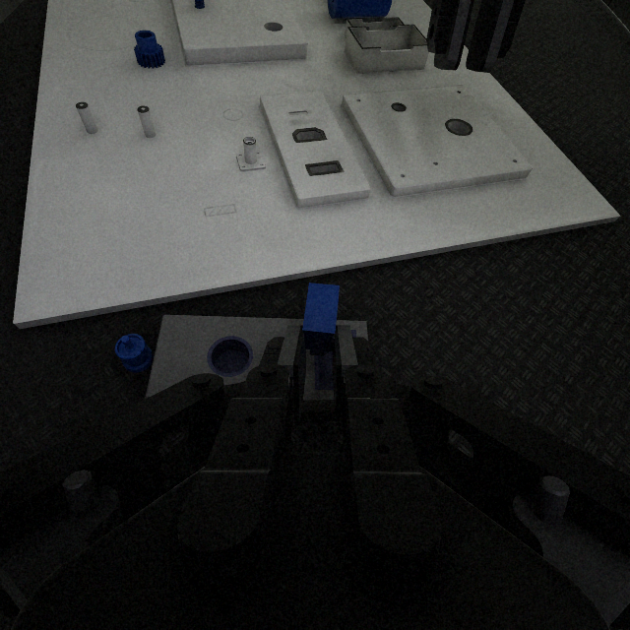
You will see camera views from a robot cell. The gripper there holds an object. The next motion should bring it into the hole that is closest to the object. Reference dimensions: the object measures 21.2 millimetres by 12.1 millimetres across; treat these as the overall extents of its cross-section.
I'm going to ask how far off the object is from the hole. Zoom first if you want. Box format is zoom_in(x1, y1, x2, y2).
zoom_in(230, 290, 360, 420)
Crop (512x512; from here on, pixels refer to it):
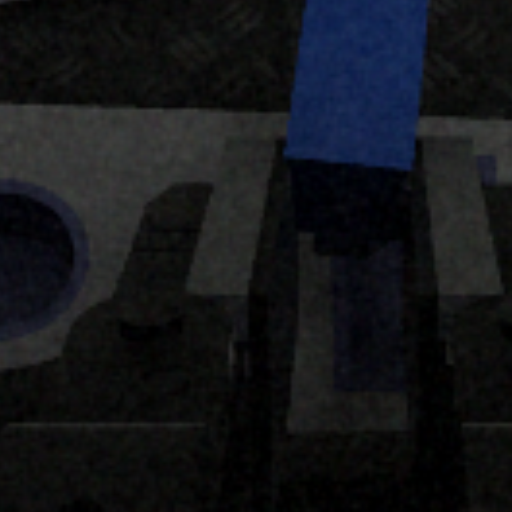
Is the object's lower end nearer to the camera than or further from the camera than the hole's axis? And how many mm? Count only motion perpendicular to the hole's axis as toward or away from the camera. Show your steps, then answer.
Bottom at (357, 188), hole at (418, 267)
Gap along the axis ≈ 20.0 mm
Pushed straight in, it lands at (341, 265)
Its miss has a component of 17.0 px nearer to the camera
Scale that way ≈ 7.38 px/mm
Offset = 17.0 / 7.38 = 2.3 mm
Answer: 2.3 mm nearer
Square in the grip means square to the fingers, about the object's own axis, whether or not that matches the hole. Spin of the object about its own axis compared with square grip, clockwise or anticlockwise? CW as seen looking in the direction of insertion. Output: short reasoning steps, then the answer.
Across its bottom, its midline runs from (321, 184) to (393, 191)
Square in the fingers, that would run from (321, 187) to (393, 188)
So it's rolled about 6° clockwise
Answer: clockwise
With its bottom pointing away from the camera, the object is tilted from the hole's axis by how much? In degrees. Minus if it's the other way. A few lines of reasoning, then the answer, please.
If it were straight, the object would be seen about 29° from end-on
It's seen about 25° from end-on
Its tail end leans 29 - 25 = 4° nearer to the camera, so its bottom points further from the camera
Answer: 4
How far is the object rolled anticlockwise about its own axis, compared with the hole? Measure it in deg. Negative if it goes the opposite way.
-7
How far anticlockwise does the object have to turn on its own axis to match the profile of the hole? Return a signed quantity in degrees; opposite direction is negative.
7
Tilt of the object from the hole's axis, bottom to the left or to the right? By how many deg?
4 deg right
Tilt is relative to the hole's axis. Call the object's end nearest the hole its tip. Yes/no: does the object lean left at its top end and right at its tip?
yes
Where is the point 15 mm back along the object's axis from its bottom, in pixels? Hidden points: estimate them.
(358, 125)
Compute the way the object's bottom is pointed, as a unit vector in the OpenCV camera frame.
[0.01, 0.48, 0.88]
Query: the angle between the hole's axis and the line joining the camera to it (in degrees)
27
